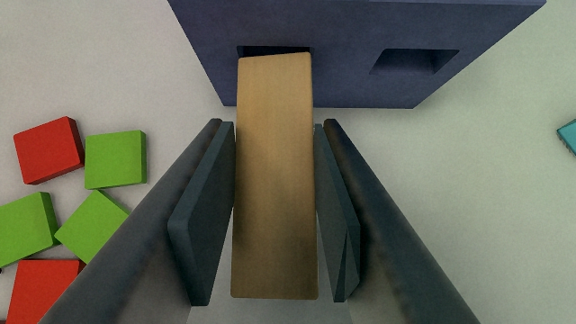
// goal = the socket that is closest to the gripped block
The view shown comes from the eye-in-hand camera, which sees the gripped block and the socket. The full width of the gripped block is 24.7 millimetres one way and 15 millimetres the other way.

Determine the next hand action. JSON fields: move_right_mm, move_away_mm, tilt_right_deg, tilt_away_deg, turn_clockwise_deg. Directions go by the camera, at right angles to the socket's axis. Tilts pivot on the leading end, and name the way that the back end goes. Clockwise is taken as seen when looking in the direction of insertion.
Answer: {"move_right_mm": -0.4, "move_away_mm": -0.5, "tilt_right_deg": -1, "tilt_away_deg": 0, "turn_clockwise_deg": 9}

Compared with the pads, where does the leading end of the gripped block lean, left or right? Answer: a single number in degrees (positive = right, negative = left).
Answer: 0

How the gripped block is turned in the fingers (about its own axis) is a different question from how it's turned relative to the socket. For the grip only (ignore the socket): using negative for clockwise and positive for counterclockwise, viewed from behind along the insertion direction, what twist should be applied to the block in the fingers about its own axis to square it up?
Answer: -9°

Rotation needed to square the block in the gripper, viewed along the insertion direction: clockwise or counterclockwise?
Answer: Clockwise

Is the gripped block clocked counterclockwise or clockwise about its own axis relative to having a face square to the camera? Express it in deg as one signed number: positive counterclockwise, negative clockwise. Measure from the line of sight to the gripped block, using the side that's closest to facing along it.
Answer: 9

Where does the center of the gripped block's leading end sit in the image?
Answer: (277, 66)

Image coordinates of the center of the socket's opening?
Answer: (276, 60)

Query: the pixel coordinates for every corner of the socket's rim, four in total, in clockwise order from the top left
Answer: (235, 45), (315, 46), (309, 73), (242, 72)

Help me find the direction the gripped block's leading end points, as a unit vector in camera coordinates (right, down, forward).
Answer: [-0.01, -0.98, 0.21]

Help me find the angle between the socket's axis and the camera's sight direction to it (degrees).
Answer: 57°

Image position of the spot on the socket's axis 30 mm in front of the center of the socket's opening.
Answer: (275, 141)

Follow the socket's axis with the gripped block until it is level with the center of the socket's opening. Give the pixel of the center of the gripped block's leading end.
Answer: (277, 61)

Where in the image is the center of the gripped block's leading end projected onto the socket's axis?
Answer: (275, 65)
